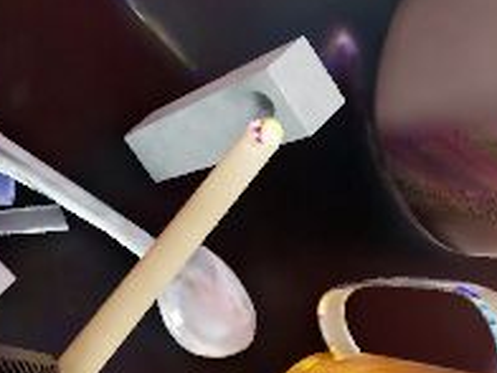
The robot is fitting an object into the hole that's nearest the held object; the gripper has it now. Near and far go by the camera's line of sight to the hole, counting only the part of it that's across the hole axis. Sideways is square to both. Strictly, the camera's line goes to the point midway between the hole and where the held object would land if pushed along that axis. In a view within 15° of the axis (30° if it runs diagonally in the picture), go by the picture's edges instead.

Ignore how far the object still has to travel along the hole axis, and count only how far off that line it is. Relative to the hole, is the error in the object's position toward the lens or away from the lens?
Toward the lens
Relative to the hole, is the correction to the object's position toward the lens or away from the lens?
Away from the lens
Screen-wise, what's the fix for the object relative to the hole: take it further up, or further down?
Take it further up on the screen.
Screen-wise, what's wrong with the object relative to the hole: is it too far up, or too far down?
It's too far down on the screen.
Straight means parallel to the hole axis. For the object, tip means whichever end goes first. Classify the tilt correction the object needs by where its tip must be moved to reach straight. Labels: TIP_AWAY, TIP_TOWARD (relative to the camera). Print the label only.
TIP_TOWARD
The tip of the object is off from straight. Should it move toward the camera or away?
toward
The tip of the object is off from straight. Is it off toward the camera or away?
away
